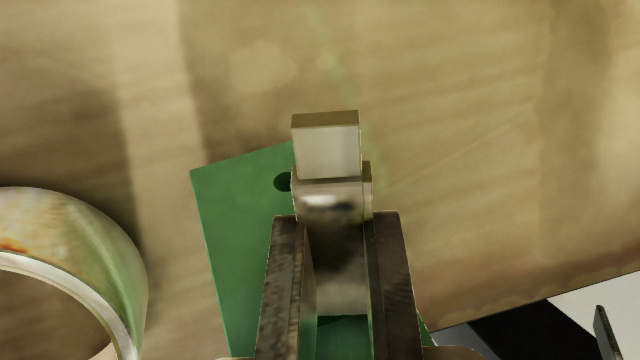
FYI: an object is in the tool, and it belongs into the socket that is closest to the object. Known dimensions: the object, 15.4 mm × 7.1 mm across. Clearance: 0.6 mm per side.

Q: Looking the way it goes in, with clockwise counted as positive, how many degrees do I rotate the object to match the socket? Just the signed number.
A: -19

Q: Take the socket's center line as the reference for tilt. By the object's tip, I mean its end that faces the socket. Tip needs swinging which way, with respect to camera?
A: Away from the camera.

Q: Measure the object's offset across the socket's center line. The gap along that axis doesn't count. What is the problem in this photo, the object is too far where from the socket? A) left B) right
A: B
